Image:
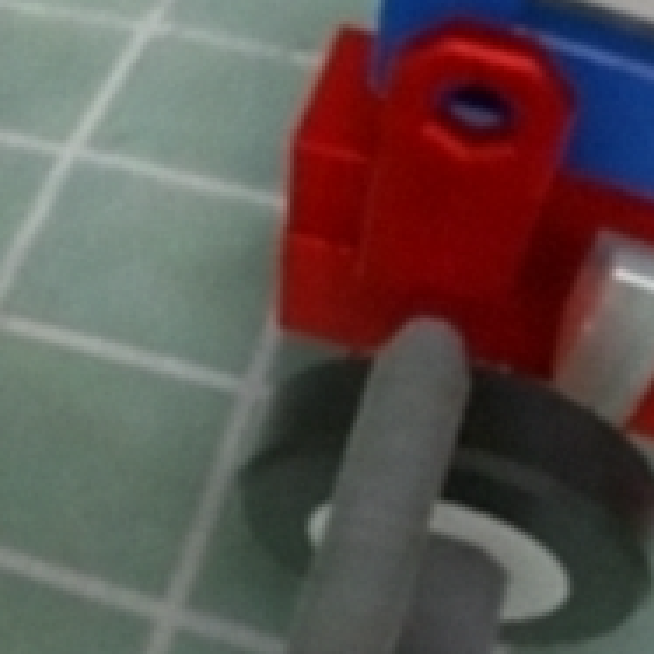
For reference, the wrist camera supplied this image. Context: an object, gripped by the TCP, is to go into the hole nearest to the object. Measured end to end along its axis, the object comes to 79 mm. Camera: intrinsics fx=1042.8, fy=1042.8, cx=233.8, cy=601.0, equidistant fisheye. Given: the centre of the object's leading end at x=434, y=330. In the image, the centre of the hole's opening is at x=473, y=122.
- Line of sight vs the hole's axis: 42.8°
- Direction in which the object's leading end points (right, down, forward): [0.31, -0.94, 0.16]
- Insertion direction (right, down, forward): [0.30, -0.90, 0.31]
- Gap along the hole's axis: 29.2 mm
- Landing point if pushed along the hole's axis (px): x=492, y=108
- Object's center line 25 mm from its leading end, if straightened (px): x=359, y=598

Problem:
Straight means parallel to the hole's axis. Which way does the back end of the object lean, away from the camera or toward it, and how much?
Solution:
Away from the camera, 9.1 degrees.

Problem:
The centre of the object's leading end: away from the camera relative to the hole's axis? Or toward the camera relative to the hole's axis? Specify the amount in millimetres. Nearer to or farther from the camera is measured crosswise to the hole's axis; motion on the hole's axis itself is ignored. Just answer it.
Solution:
Toward, 2.6 mm

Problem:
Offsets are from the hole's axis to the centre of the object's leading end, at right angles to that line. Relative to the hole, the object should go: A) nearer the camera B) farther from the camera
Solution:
B

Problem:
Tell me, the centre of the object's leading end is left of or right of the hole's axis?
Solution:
Right

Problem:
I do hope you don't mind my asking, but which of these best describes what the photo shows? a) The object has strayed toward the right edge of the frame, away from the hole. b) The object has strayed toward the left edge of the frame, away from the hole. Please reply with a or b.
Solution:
a
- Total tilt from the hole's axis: 9.1°
